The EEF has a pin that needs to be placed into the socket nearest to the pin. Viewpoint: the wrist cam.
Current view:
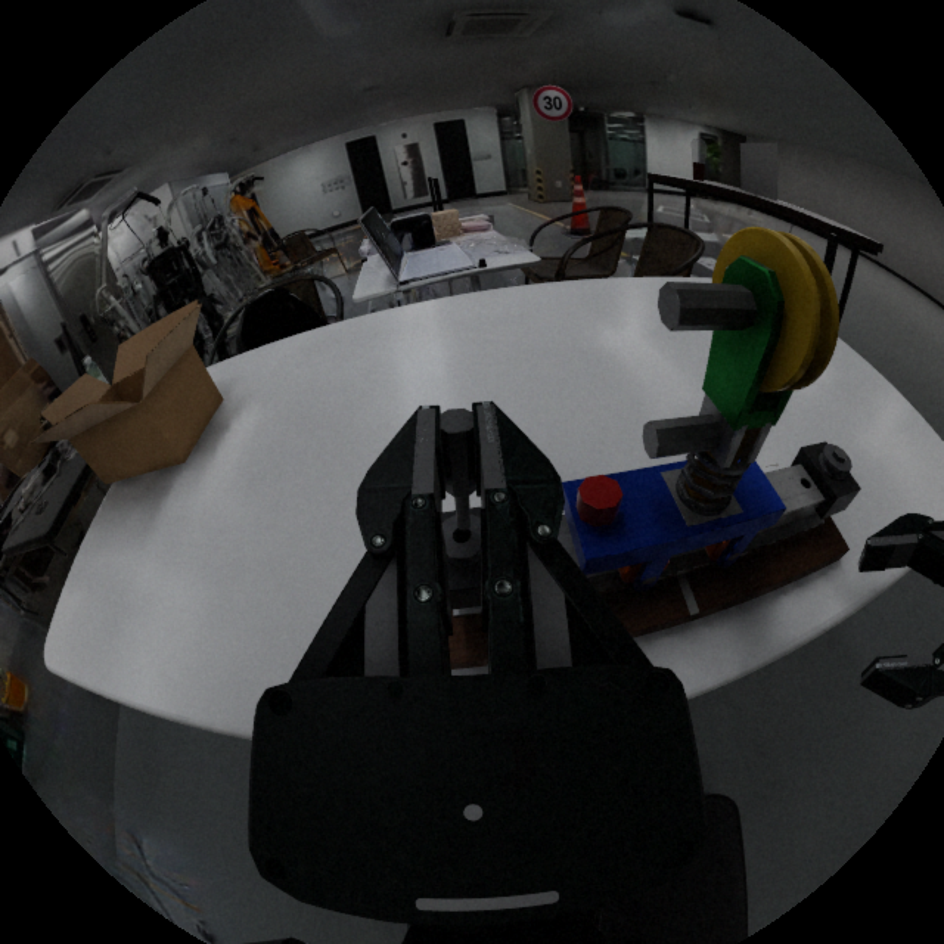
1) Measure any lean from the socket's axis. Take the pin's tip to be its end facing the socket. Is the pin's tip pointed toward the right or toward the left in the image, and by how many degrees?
Toward the left, 7°

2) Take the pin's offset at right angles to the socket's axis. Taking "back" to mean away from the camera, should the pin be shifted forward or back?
forward

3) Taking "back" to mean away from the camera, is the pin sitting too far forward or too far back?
too far back

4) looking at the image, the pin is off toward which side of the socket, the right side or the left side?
the right side

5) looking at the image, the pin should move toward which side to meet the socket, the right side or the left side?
the left side

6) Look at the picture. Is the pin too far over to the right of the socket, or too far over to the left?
right

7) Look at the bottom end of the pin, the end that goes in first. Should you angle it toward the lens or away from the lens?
away
